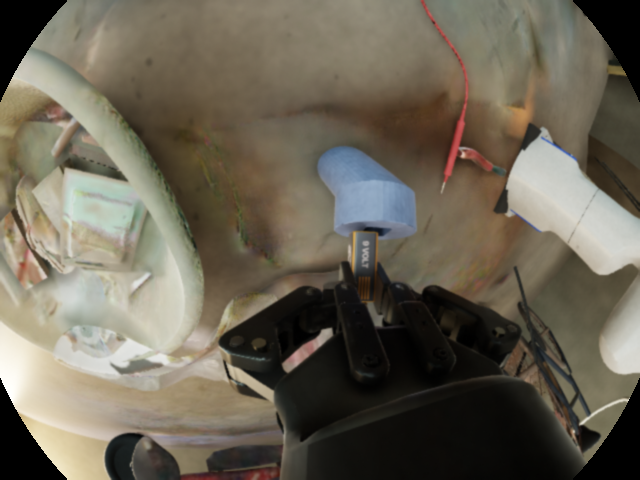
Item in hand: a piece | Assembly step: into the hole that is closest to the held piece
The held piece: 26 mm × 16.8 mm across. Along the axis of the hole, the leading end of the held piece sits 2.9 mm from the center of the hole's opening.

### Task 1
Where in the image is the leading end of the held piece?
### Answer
(362, 232)
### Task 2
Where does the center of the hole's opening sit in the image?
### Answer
(375, 232)
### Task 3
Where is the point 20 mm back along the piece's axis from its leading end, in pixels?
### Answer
(361, 262)
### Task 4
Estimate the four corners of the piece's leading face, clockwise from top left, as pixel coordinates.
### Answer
(348, 233), (353, 230), (379, 231), (370, 234)
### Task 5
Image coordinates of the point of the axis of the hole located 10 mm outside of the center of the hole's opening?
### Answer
(375, 245)
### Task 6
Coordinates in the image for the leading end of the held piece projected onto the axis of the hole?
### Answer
(375, 235)
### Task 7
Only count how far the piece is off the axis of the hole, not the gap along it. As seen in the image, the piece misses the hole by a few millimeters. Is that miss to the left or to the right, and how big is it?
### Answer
To the left, 8.8 mm
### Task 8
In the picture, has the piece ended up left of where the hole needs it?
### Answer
Yes
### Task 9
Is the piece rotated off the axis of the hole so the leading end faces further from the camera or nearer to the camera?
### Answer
nearer
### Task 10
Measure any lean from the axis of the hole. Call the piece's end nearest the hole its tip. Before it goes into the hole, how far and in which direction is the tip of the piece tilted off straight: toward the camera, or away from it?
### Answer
8° toward the camera
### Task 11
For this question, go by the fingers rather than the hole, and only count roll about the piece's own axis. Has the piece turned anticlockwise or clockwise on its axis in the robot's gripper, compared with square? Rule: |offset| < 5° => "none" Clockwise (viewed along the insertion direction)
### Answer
none
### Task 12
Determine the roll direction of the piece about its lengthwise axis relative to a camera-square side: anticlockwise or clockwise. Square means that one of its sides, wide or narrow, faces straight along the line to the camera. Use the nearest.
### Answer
clockwise
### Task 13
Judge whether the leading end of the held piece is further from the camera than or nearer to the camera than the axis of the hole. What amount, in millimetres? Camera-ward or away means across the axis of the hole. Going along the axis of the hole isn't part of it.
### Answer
Hard to tell from this view: probably between 18.0 mm nearer and 4.0 mm nearer. A closer look or another angle would help.
